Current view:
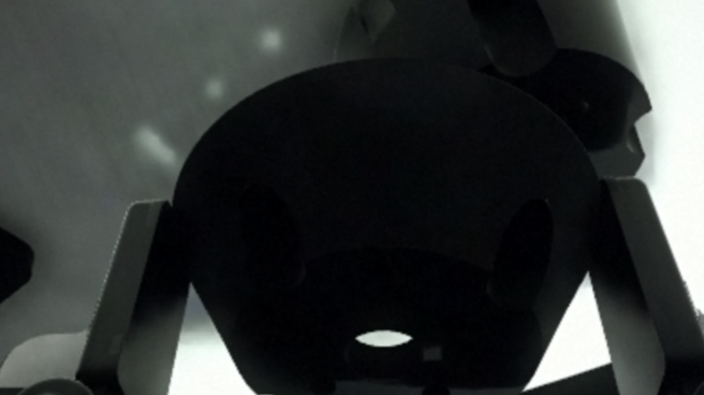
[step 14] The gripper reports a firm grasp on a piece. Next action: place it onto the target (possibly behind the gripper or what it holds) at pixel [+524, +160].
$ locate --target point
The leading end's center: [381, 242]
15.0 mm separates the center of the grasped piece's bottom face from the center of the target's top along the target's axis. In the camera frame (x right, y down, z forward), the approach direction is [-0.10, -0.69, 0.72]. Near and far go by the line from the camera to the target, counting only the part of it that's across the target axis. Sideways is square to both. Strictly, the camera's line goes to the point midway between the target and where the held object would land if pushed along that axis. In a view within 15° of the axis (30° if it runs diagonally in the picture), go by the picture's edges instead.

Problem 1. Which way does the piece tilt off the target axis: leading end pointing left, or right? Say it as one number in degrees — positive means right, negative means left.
+9
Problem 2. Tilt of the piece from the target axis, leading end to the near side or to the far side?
Far side
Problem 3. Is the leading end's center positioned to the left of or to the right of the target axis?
Left
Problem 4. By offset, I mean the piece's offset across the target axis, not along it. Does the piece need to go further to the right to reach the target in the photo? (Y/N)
Y
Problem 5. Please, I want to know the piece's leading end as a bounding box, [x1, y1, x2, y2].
[173, 58, 603, 368]
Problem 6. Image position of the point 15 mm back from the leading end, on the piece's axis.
[383, 308]
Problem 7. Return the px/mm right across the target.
5.5
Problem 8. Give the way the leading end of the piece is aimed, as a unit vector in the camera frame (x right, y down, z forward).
[0.06, -0.69, 0.72]
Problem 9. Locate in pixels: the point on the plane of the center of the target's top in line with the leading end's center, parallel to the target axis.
[367, 186]
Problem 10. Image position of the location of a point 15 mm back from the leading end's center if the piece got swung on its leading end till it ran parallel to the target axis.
[398, 308]
